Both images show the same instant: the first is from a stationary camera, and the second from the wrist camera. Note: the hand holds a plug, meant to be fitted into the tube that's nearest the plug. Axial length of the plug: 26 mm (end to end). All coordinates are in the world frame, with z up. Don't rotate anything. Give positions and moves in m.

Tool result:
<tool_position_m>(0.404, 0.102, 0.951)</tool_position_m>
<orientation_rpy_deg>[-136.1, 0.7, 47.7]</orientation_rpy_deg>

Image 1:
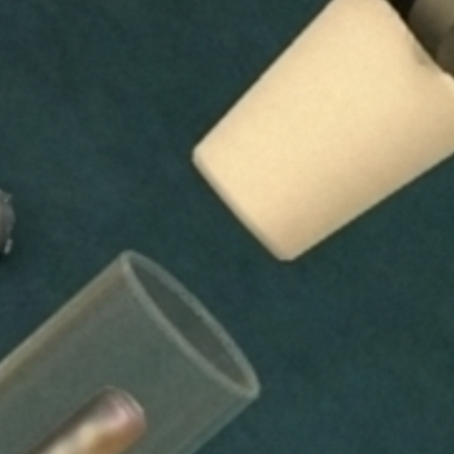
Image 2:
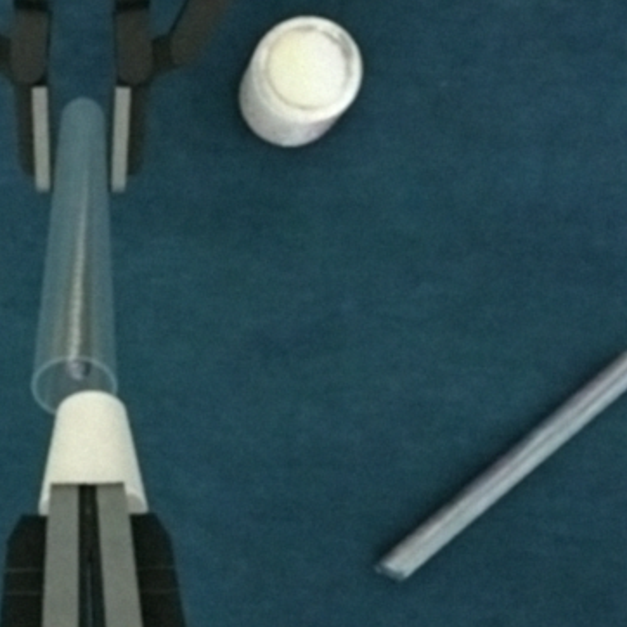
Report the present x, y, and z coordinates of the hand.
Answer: (0.404, 0.102, 0.951)
